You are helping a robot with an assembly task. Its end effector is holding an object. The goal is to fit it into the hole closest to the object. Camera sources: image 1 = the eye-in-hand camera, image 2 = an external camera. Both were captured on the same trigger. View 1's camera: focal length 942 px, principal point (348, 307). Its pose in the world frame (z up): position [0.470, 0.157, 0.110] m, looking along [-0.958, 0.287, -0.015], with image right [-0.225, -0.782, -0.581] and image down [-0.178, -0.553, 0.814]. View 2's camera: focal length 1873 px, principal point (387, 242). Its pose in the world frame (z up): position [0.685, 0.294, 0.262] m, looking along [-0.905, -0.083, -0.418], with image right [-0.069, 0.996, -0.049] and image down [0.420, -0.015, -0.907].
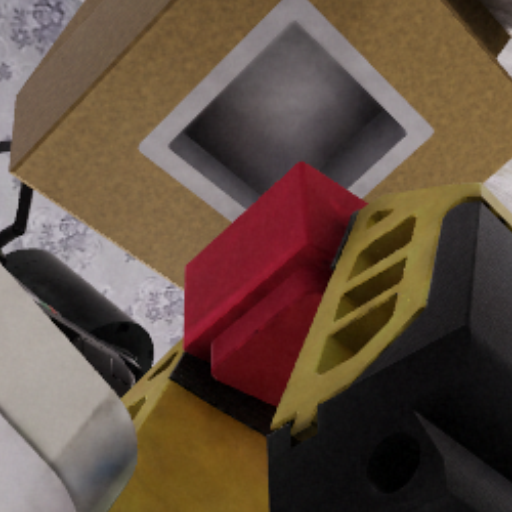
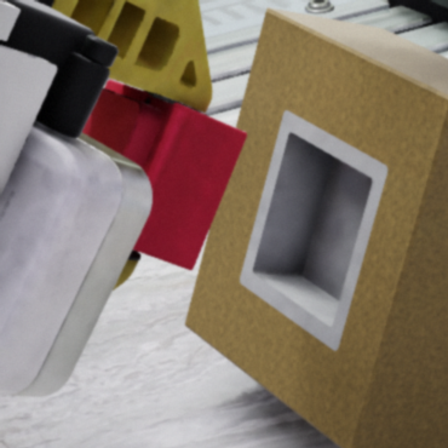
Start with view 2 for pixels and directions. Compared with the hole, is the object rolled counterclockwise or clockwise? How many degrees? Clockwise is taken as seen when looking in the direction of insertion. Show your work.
Across its leading end, its midline runs from (157, 254) to (212, 120)
Matched to the hole, that would run from (154, 252) to (215, 122)
So it's rolled about 7° counterclockwise
Answer: 7° counterclockwise

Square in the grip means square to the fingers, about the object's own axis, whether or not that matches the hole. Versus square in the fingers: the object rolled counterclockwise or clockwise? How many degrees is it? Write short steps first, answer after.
Across its leading end, its midline runs from (157, 254) to (212, 120)
Square in the fingers, that would run from (154, 252) to (215, 122)
So it's rolled about 6° counterclockwise
Answer: 6° counterclockwise

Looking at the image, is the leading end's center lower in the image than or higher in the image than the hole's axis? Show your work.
Leading end at (184, 187), hole at (310, 227)
Gap along the axis ≈ 34.7 mm
Pushed straight in, it lands at (313, 200)
Its miss has a component of 26.8 px toward the top of the picture
Scale that way ≈ 4.35 px/mm
Offset = 26.8 / 4.35 = 6.2 mm
Answer: higher

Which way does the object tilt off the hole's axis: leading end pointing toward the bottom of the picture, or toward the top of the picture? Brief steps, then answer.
Leading end at (184, 187)
10 mm back along its center line: (147, 172)
If it were straight, that would be at (145, 183)
The difference has a component of 10.7 px toward the top of the picture
At about 4.64 px/mm, that's 10.7 / 4.64 = 2.3 mm
Its rear end leans asin(2.3 / 10) = 13° that way, so its leading end points toward the bottom of the picture
Answer: down

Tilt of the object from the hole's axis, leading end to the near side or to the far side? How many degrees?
1° to the far side

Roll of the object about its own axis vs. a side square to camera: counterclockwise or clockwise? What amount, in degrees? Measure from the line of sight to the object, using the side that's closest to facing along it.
1° clockwise
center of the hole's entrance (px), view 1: (291, 139)
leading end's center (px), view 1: (308, 256)
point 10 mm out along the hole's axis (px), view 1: (300, 162)
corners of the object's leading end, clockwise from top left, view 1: (182, 267), (300, 158), (433, 245), (315, 336)
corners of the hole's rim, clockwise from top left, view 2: (289, 131), (373, 179), (331, 328), (251, 272)
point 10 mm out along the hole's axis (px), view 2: (274, 224)
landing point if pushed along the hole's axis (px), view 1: (275, 163)

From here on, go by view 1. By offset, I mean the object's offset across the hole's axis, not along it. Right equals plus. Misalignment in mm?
-4.7 mm

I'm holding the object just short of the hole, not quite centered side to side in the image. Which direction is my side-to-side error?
Leftward.
